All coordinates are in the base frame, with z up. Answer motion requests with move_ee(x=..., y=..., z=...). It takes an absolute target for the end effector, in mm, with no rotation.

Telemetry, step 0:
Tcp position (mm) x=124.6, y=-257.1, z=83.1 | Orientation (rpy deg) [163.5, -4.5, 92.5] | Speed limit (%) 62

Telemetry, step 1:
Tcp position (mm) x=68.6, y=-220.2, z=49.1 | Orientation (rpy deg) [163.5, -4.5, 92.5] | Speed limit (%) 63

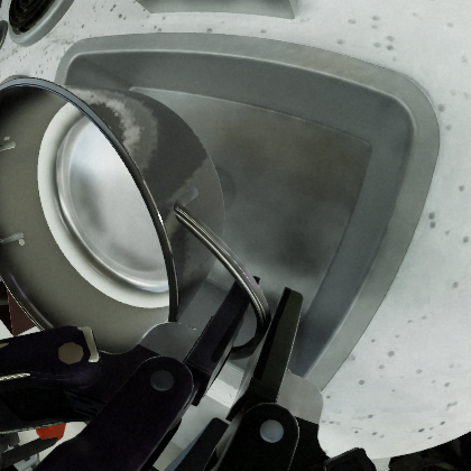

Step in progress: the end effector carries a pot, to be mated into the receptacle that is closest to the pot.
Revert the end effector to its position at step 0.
move_ee(x=124.6, y=-257.1, z=83.1)
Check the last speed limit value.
63%
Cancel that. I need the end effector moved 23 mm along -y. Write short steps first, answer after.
Now at x=68.6, y=-220.2, z=49.1
Move by x=0.0, y=-23.0, z=0.0
x: 68.6 + 0.0 = 68.6
y: -220.2 - 23.0 = -243.2
z: 49.1 + 0.0 = 49.1
=> move_ee(x=68.6, y=-243.2, z=49.1)
